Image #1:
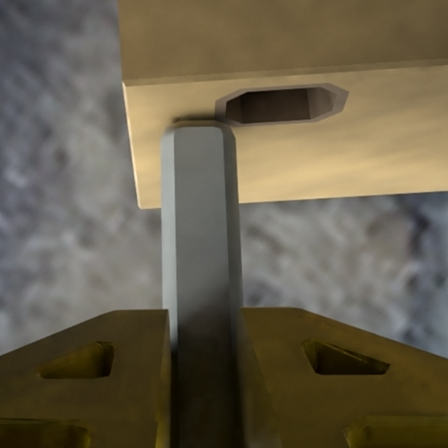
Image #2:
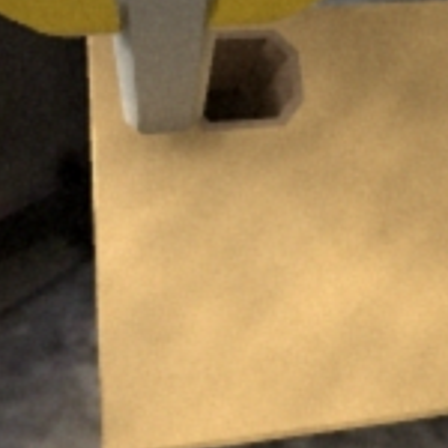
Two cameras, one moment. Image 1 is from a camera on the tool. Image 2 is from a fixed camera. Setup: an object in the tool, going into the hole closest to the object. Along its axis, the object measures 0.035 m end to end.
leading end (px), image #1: [197, 126]
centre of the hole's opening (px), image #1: [280, 106]
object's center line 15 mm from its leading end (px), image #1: [201, 275]
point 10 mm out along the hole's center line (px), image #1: [292, 207]
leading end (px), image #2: [162, 110]
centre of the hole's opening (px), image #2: [240, 78]
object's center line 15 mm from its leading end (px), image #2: [163, 56]
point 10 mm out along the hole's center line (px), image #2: [257, 49]
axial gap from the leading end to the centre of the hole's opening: 0.5 mm
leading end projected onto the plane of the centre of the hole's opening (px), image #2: [162, 111]
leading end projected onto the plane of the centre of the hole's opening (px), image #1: [196, 121]

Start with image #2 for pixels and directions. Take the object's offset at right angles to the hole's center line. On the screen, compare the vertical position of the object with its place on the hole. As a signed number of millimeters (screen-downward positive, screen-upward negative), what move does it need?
-3.5 mm

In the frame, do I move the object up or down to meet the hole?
up

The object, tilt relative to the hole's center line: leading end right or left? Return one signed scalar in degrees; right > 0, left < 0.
+3

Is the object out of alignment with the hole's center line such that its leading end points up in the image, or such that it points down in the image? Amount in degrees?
3° down

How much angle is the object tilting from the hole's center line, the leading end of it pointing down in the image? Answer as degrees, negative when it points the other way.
+3

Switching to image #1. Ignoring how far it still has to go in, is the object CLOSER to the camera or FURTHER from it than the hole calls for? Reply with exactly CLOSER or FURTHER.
FURTHER

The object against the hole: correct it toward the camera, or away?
toward the camera
